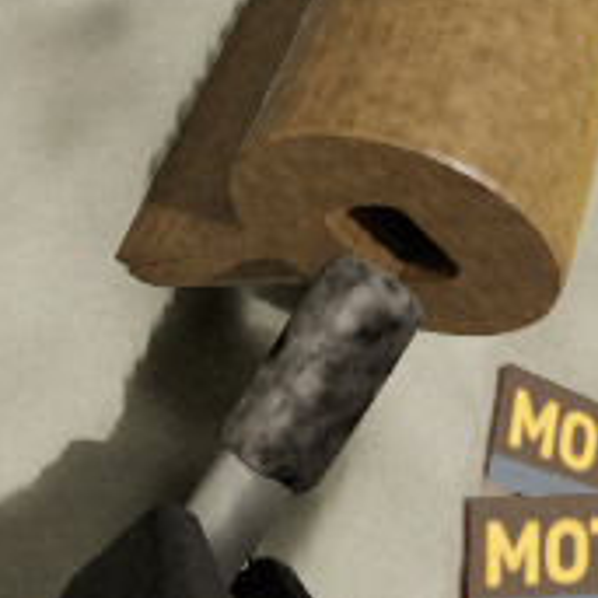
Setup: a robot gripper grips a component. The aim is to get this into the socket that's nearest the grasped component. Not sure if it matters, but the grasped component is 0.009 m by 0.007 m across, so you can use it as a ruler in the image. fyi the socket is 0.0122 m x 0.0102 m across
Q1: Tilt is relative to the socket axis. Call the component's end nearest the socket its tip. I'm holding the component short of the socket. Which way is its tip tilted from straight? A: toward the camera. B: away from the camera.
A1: A

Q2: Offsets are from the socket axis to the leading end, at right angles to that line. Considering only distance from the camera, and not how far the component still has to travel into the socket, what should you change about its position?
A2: Move it farther from the camera

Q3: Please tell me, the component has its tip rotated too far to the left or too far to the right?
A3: Too far to the right.

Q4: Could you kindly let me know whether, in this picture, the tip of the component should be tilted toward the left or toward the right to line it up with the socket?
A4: The tip should be tilted toward the left.
